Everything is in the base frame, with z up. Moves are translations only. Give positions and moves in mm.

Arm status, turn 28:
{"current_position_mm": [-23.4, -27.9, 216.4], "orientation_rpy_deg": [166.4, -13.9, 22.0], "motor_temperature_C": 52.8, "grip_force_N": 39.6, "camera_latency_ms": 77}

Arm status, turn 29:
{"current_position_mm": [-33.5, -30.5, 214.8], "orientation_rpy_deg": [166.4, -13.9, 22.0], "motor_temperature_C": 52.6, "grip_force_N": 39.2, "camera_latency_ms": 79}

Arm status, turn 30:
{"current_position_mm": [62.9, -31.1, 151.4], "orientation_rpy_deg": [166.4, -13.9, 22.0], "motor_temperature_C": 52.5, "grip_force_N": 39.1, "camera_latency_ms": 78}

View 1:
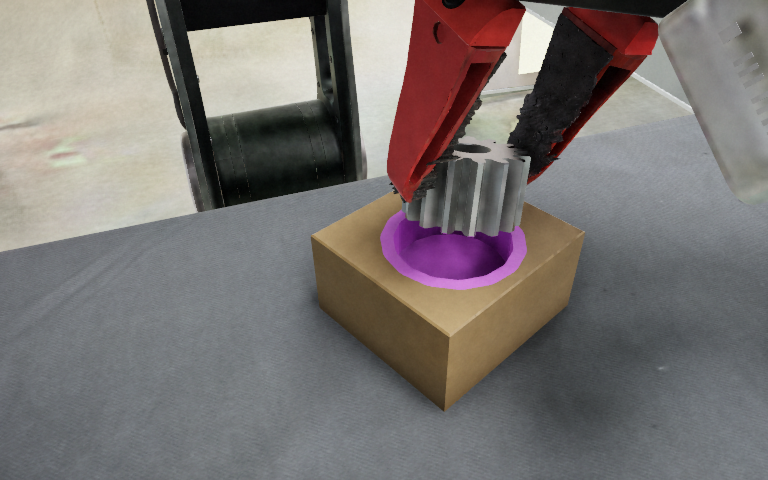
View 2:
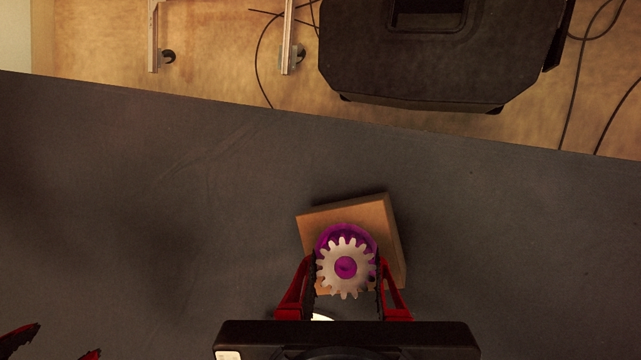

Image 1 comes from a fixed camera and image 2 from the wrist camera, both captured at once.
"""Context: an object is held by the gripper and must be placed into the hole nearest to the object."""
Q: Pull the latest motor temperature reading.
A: 52.5 C

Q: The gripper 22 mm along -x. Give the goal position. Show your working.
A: Now at [62.9, -31.1, 151.4]
Move by [-22.0, 0.0, 0.0]
x: 62.9 - 22.0 = 40.9
y: -31.1 + 0.0 = -31.1
z: 151.4 + 0.0 = 151.4
=> [40.9, -31.1, 151.4]

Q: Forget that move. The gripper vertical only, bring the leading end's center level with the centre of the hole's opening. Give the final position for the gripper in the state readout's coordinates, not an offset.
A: [62.9, -31.1, 141.4]

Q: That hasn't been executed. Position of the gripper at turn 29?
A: [-33.5, -30.5, 214.8]
